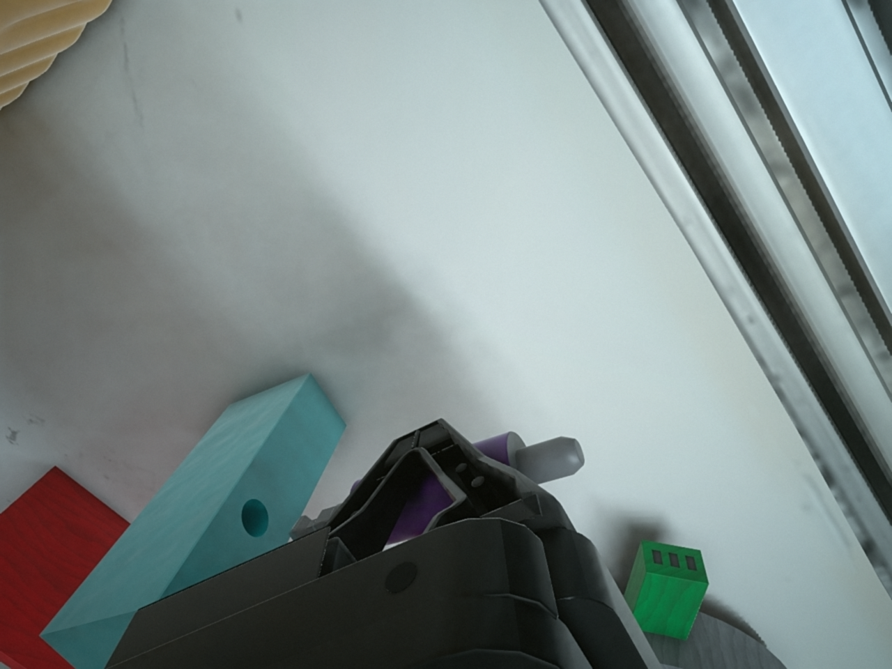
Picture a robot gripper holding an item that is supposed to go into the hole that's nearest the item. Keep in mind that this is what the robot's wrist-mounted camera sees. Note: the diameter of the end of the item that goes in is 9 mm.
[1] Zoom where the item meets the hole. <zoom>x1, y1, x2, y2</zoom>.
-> <zoom>210, 460, 350, 600</zoom>
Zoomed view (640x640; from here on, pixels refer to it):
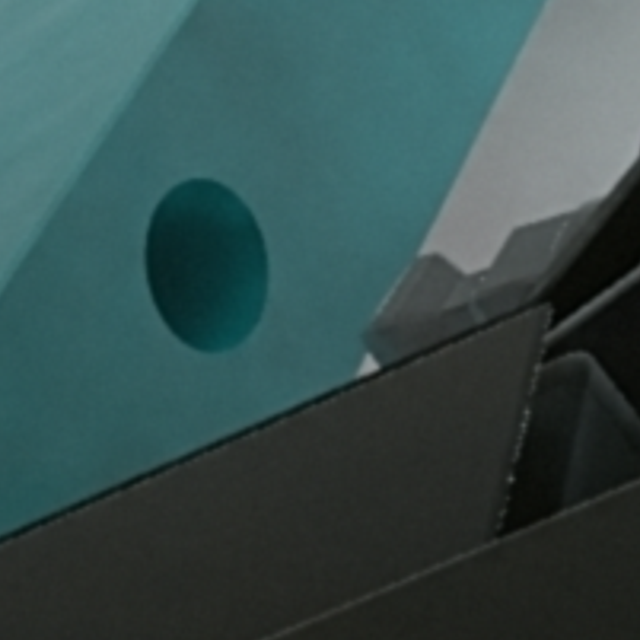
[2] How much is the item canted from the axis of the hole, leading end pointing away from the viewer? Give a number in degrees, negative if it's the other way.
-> 0
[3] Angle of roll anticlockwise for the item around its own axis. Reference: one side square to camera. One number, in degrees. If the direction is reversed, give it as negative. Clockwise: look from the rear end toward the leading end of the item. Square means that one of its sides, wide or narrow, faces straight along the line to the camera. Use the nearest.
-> 31
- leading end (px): (382, 341)
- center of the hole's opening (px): (208, 264)
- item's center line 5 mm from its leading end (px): (448, 322)
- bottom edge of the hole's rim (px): (226, 351)
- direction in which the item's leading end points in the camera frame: [-0.87, 0.34, 0.35]
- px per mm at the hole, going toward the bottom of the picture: 16.5
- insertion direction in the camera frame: [-0.87, 0.34, 0.35]
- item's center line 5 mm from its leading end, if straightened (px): (448, 323)
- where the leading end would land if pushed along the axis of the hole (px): (241, 381)
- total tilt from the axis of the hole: 0 deg
